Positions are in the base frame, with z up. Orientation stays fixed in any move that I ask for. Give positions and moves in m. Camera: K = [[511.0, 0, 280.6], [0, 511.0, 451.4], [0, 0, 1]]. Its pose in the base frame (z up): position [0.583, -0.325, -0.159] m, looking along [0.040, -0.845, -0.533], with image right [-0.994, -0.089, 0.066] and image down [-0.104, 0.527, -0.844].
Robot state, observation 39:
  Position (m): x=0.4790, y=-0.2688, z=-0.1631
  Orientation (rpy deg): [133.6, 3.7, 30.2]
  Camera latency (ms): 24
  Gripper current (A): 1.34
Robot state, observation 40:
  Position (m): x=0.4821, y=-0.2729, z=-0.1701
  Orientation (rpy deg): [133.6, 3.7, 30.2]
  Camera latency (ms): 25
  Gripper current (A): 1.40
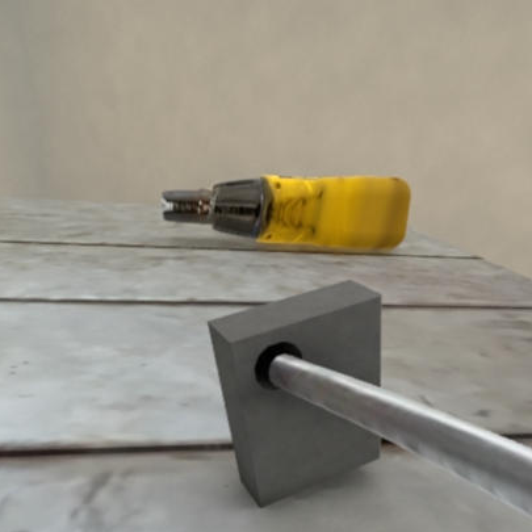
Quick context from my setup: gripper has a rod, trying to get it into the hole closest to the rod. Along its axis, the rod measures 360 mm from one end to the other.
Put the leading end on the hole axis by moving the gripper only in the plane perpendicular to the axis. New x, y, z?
x=0.4827, y=-0.2725, z=-0.1693

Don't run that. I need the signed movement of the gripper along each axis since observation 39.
x=0.0031, y=-0.0041, z=-0.0070
